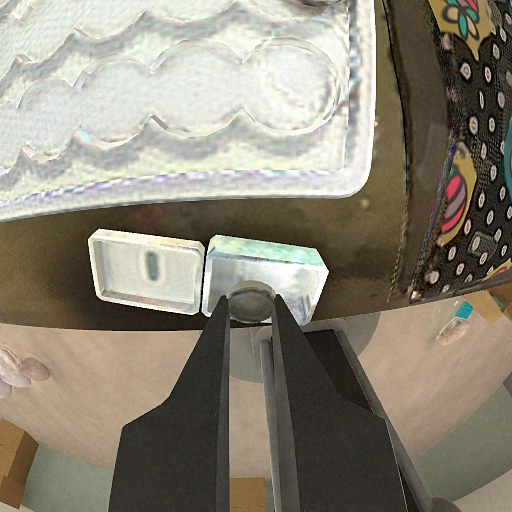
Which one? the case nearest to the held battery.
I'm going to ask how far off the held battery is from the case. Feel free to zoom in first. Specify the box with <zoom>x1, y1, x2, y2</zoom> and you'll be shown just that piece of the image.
<zoom>180, 170, 400, 390</zoom>
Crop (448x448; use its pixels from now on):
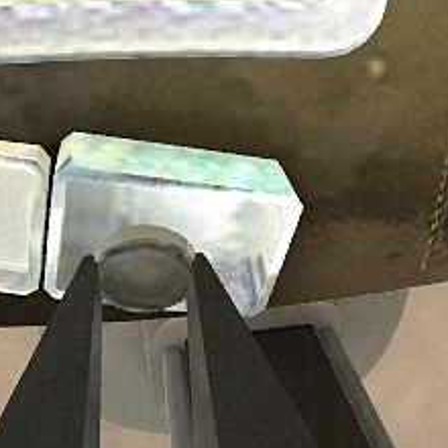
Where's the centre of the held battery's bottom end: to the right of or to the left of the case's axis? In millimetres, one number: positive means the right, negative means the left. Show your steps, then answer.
Leading end at (144, 259), case at (169, 250)
Gap along the axis ≈ 1.2 mm
Pushed straight in, it lands at (144, 252)
Its miss has a component of 26.0 px to the left
Scale that way ≈ 8.95 px/mm
Offset = 26.0 / 8.95 = 2.9 mm
Answer: -2.9
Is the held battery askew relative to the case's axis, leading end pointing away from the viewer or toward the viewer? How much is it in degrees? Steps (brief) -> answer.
Leading end at (144, 259)
10 mm back along its center line: (146, 331)
If it were straight, that would be at (148, 322)
The difference has a component of 9.7 px away from the viewer
At about 7.35 px/mm, that's 9.7 / 7.35 = 1.3 mm
Its tail end leans asin(1.3 / 10) = 7° that way, so its leading end points toward the viewer
Answer: toward, 7°
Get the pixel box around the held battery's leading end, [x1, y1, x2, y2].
[92, 220, 196, 293]
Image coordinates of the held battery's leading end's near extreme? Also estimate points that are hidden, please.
(139, 219)
